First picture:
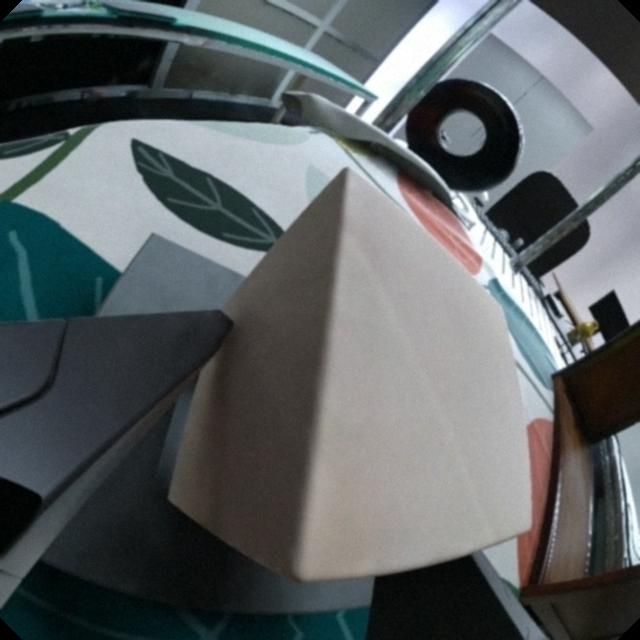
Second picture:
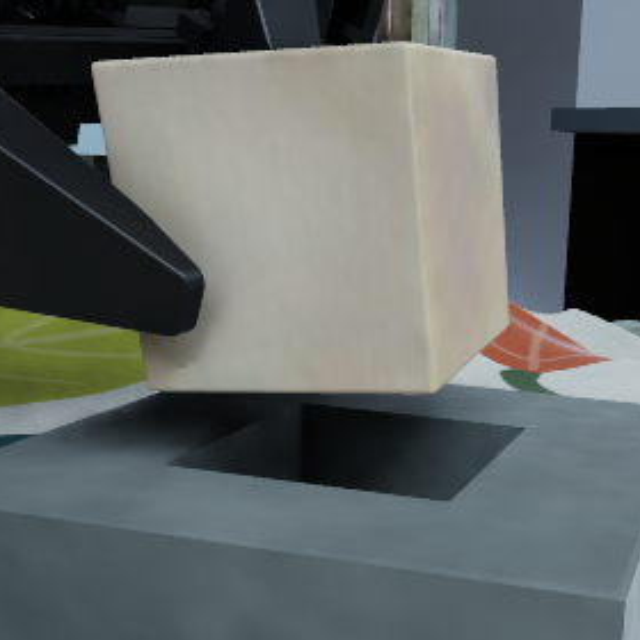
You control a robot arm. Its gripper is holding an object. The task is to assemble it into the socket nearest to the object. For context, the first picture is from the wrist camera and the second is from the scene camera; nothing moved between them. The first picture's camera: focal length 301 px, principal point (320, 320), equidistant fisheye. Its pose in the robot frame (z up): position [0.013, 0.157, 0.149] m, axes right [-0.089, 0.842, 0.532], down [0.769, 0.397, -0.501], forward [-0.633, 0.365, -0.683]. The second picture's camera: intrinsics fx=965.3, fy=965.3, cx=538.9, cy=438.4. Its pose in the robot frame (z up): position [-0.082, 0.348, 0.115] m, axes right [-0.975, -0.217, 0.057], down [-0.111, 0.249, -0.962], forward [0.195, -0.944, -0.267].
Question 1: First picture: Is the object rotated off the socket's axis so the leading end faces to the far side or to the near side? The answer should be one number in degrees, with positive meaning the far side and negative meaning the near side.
0
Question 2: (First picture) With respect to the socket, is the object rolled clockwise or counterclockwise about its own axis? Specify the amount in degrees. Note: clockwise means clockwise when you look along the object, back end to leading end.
counterclockwise, 2°
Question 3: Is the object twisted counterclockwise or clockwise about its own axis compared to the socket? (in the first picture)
counterclockwise
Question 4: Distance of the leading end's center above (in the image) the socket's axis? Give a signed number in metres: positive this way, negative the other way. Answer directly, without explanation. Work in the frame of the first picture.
-0.0031
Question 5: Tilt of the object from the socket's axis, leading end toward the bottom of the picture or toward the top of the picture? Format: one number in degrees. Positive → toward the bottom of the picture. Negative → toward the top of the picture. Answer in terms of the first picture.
-7
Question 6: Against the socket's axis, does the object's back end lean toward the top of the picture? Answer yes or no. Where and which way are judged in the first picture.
no
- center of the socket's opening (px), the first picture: (255, 428)
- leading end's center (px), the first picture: (283, 426)
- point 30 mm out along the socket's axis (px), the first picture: (304, 400)
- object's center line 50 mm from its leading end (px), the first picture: (465, 372)
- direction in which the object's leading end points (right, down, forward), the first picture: [-0.59, 0.40, 0.71]
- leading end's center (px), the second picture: (346, 356)
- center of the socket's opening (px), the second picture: (363, 444)
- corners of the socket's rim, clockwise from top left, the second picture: (164, 465), (297, 402), (525, 427), (453, 502)
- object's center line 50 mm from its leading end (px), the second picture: (313, 62)
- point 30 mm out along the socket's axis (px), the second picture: (364, 283)
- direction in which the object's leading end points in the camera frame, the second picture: [0.05, 0.95, 0.32]
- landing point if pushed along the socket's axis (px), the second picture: (346, 445)
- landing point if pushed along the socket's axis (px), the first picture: (259, 438)
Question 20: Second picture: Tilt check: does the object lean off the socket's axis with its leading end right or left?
right
